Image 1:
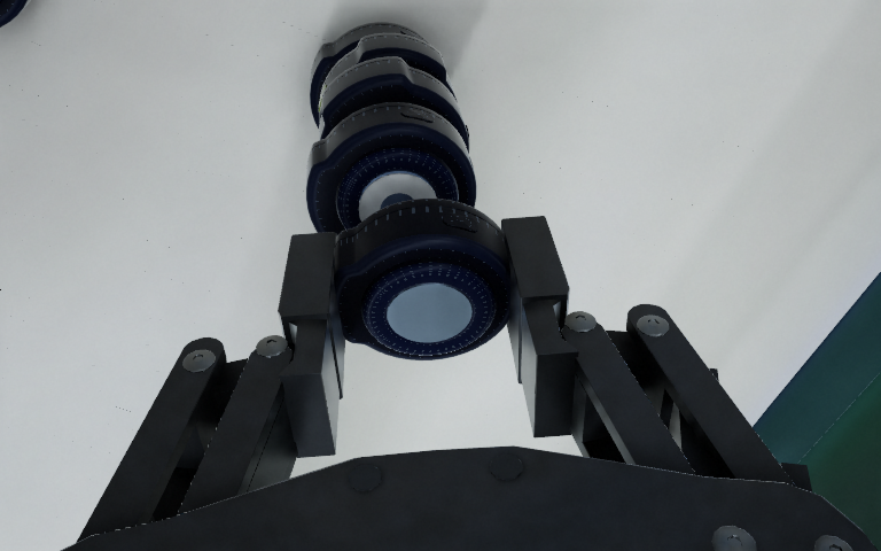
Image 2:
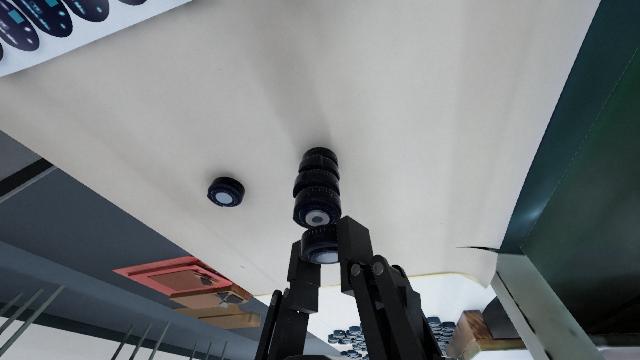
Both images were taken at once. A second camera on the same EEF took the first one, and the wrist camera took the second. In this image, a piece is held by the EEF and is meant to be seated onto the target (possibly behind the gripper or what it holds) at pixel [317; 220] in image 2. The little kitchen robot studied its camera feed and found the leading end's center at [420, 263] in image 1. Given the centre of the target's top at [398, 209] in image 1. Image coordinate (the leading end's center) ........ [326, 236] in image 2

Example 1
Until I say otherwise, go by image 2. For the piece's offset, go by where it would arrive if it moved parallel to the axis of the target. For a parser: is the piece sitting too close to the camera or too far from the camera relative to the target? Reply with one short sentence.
It is too far from the camera.
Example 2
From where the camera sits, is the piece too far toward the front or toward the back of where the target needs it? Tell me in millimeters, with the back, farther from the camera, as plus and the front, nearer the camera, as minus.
+1.7 mm
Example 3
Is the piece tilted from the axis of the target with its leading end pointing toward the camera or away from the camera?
Toward
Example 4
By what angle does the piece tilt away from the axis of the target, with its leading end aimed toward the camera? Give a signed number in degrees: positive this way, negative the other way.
8
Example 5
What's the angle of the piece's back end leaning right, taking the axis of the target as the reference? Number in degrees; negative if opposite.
4
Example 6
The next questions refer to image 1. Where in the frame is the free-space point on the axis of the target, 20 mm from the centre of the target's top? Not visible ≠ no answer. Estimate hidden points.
[408, 274]
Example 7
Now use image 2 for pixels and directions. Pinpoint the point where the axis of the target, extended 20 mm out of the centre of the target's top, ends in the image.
[316, 251]
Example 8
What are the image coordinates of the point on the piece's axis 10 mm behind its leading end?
[328, 254]
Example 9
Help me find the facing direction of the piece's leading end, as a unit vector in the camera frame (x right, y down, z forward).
[-0.05, -0.76, 0.64]
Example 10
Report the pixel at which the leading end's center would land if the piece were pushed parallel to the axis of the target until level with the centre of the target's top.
[326, 221]
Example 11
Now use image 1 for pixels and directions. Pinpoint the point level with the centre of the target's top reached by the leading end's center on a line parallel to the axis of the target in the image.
[415, 232]
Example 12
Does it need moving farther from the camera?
No.
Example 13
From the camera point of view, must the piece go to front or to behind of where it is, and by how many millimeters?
To front, 5.2 mm
